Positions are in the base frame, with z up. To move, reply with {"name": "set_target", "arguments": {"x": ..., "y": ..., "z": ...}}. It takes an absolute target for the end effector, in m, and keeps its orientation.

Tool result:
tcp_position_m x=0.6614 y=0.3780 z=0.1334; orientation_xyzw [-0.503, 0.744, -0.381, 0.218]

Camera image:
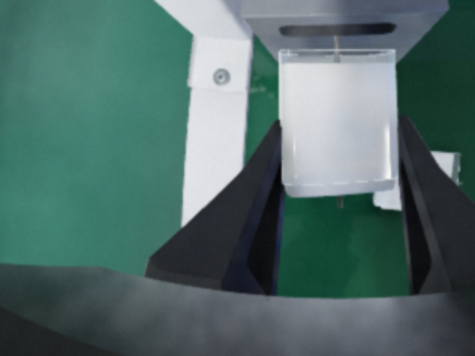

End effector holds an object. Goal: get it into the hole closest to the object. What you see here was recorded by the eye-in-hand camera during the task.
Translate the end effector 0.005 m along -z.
{"name": "set_target", "arguments": {"x": 0.6614, "y": 0.3780, "z": 0.1284}}
